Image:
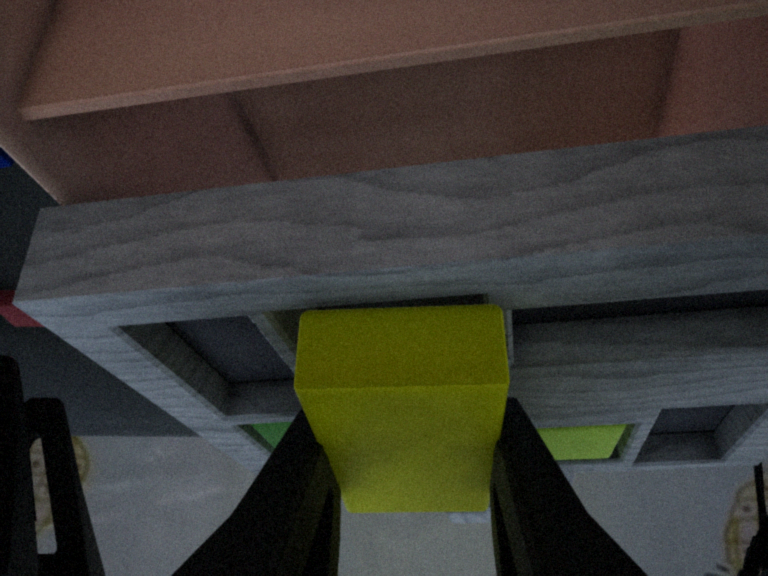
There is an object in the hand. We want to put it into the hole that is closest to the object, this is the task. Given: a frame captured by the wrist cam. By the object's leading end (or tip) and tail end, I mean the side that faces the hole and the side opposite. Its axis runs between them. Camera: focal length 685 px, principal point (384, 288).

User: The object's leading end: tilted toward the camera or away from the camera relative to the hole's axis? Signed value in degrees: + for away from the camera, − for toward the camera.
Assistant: +5
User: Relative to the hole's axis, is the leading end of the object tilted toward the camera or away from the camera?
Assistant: Away
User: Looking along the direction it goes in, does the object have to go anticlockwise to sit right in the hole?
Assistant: Yes
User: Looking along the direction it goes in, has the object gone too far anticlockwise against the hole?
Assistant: No
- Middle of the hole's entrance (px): (405, 380)
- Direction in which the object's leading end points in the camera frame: [0.01, -0.83, 0.55]
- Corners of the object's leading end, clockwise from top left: (298, 307), (502, 300), (484, 450), (348, 452)
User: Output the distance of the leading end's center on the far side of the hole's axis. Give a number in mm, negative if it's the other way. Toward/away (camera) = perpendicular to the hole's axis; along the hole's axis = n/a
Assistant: -3
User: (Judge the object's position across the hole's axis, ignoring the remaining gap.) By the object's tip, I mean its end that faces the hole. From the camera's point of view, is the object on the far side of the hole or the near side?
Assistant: The near side
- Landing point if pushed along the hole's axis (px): (409, 374)
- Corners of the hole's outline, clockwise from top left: (264, 312), (486, 294), (500, 426), (354, 434)
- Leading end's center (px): (409, 392)
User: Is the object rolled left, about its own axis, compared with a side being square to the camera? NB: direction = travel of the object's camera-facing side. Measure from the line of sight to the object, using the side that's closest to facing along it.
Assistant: Yes
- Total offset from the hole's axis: 3 mm
